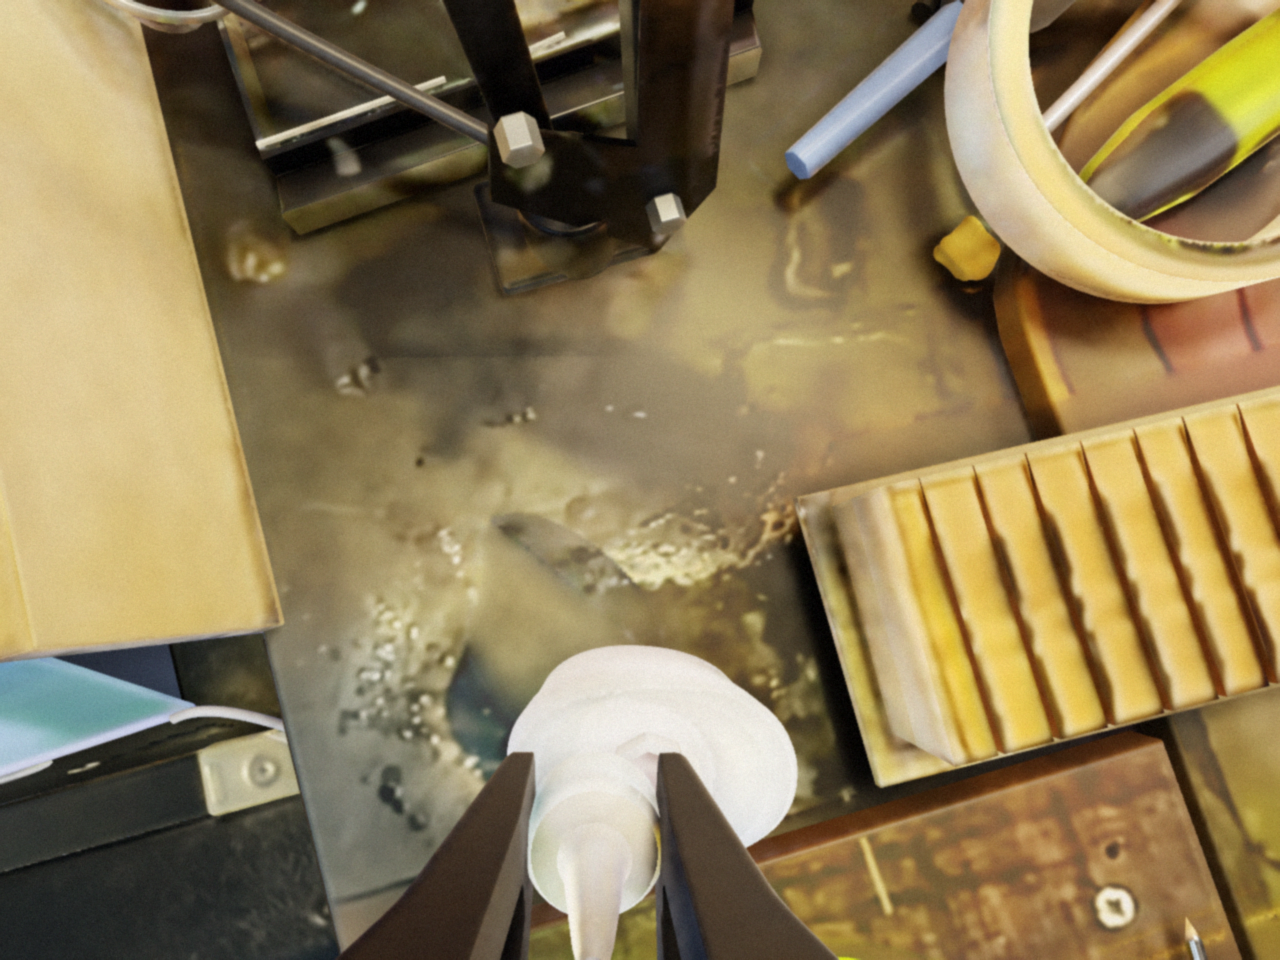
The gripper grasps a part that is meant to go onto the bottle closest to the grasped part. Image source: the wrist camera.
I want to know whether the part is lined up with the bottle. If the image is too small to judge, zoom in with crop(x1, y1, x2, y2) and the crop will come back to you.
crop(420, 590, 790, 960)
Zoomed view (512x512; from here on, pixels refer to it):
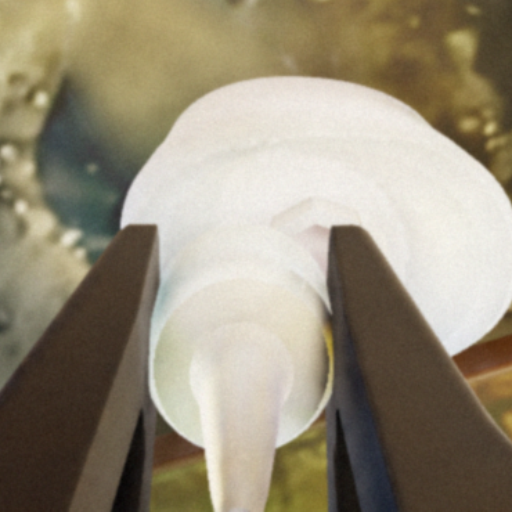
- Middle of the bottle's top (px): x=320, y=274
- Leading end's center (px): x=242, y=313
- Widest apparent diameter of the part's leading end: 181 px
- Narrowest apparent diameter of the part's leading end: 176 px
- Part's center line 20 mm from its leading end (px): x=240, y=414
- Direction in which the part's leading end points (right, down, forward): [-0.04, 0.02, 1.00]
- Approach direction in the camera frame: [-0.01, 0.13, 0.99]
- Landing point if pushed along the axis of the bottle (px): x=244, y=298
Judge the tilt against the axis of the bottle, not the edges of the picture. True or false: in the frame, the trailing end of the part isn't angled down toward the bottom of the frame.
False
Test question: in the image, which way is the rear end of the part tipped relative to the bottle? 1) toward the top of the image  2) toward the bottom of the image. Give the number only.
2
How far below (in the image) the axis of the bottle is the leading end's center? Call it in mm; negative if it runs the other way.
2
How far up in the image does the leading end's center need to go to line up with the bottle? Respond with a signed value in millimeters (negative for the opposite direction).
2
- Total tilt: 7°
